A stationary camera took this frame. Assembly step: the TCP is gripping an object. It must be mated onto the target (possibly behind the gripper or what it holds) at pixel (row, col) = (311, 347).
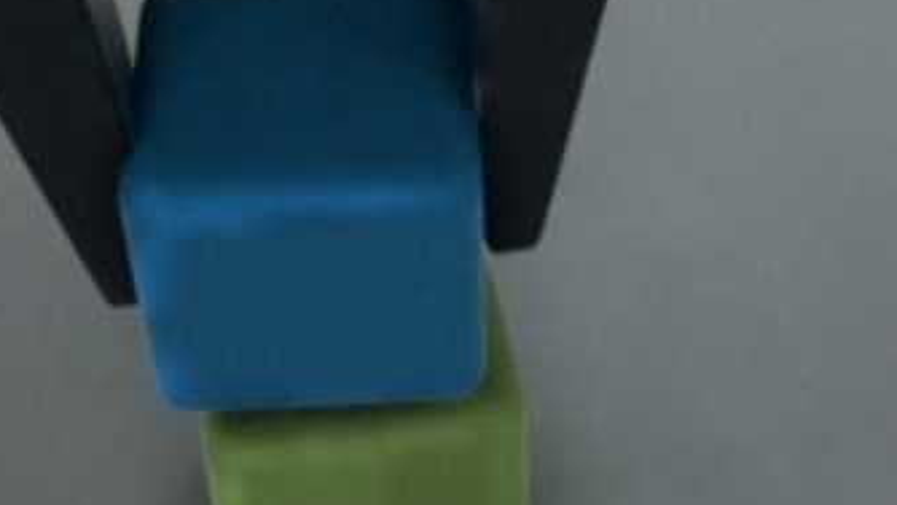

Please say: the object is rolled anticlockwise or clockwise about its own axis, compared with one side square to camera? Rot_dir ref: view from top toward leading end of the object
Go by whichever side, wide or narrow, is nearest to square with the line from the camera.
clockwise
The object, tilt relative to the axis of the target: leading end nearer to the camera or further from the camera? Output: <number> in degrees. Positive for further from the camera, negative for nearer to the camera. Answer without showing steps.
+4.9
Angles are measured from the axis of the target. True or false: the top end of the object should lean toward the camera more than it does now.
False
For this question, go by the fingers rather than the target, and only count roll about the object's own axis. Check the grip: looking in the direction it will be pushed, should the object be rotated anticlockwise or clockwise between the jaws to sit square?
It should be rotated anticlockwise between the jaws.
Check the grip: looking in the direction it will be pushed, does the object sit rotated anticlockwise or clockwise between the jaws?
It sits rotated clockwise between the jaws.
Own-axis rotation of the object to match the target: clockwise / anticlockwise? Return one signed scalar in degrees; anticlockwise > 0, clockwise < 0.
+8.0
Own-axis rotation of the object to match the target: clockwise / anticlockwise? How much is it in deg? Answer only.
anticlockwise, 8.0°
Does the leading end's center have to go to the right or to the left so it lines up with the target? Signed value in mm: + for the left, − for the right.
-1.8
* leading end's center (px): [325, 298]
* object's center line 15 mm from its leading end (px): [311, 175]
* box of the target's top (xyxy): [186, 196, 522, 442]
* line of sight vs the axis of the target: 45.8°
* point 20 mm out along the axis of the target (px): [331, 130]
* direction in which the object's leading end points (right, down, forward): [-0.02, 0.71, 0.70]
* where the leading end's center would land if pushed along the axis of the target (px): [326, 308]
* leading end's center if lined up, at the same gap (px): [346, 300]
